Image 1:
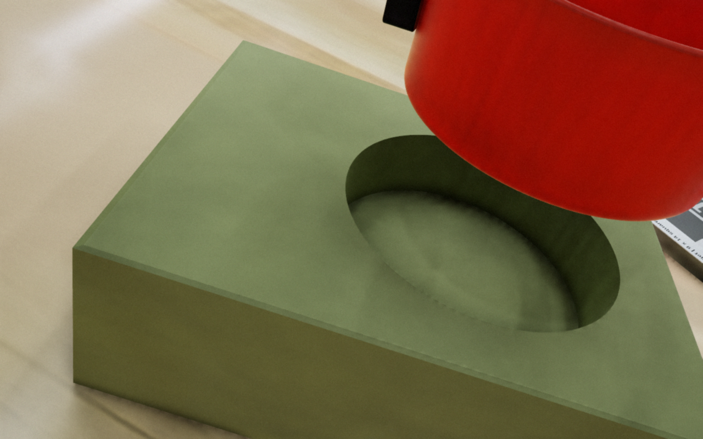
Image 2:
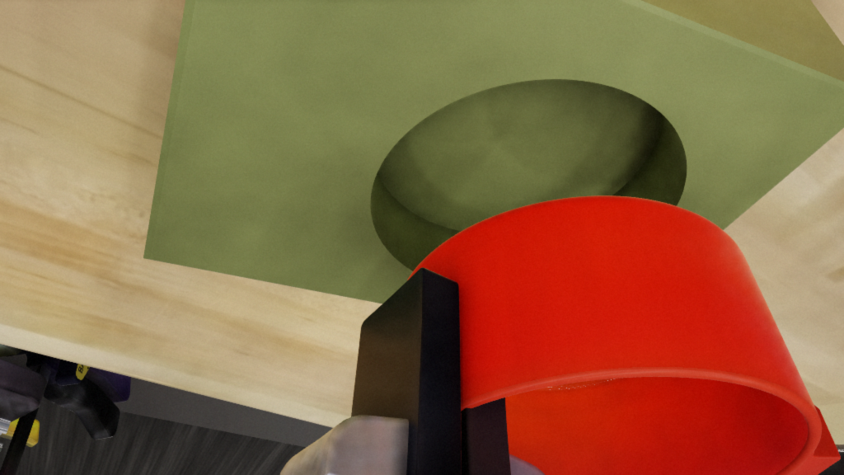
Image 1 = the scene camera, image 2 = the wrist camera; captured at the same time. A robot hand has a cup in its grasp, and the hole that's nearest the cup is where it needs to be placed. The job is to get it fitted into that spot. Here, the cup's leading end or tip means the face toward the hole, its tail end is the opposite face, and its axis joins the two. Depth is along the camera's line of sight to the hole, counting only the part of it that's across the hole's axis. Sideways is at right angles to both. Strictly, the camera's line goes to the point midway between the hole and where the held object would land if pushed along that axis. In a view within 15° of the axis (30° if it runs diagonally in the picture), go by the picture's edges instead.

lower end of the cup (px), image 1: x=547, y=125
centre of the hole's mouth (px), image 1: x=483, y=217
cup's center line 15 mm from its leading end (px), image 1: x=578, y=66
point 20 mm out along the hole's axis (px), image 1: x=518, y=154
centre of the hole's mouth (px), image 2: x=526, y=205
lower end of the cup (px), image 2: x=564, y=304
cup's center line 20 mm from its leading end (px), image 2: x=581, y=392
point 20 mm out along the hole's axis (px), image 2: x=539, y=274
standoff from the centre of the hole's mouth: 28.3 mm
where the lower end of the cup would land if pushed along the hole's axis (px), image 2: x=543, y=202
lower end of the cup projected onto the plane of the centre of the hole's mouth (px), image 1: x=496, y=217

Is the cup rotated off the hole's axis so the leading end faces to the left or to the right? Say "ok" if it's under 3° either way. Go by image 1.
ok

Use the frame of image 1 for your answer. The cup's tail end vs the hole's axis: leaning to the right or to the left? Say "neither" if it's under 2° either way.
neither

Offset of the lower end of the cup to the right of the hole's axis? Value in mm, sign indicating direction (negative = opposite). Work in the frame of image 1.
2.7

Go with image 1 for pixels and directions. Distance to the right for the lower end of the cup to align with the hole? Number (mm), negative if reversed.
-2.7

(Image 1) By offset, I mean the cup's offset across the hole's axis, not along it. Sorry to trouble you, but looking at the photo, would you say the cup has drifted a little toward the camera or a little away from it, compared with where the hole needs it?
away

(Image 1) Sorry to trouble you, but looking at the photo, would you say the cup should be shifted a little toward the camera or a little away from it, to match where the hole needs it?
toward
